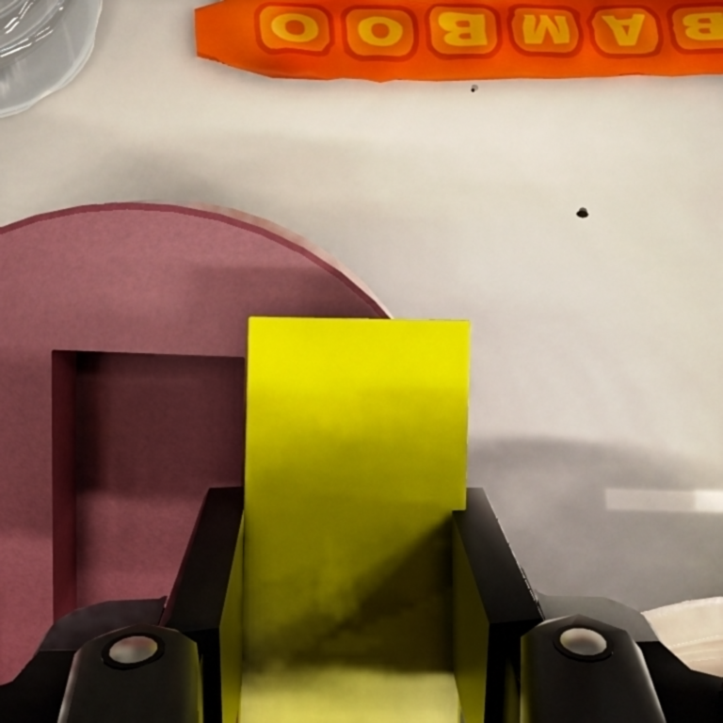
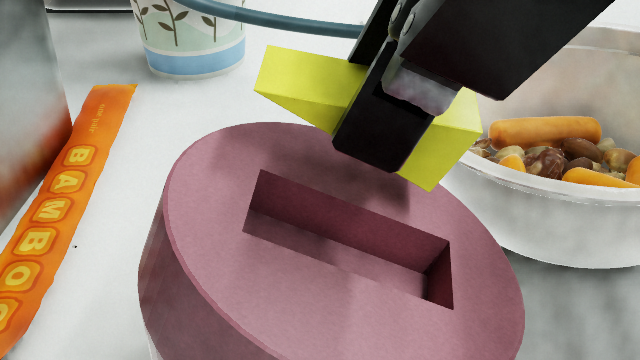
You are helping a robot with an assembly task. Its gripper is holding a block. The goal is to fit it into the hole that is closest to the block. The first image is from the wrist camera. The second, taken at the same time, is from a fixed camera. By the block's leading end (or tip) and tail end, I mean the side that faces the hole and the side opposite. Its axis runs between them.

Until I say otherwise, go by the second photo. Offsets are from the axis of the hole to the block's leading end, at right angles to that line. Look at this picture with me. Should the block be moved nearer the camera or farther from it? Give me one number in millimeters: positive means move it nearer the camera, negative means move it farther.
+30 mm
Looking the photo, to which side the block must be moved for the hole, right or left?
Right
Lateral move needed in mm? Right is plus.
17 mm
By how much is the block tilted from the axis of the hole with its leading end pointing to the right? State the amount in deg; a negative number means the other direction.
-11
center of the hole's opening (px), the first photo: (146, 533)
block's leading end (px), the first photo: (351, 511)
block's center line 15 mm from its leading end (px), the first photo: (356, 573)
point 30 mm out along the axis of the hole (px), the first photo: (105, 623)
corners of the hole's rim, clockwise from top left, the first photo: (49, 348), (245, 357), (233, 700), (53, 698)
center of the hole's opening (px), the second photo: (353, 236)
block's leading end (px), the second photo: (346, 118)
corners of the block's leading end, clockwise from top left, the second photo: (266, 45), (425, 141), (429, 193), (251, 90)
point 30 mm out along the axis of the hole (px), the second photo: (397, 154)
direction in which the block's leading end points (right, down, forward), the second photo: [-0.53, 0.68, 0.51]
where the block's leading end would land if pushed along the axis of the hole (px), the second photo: (325, 160)
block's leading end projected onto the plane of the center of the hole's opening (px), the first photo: (345, 473)
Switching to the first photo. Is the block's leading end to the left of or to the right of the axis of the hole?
right
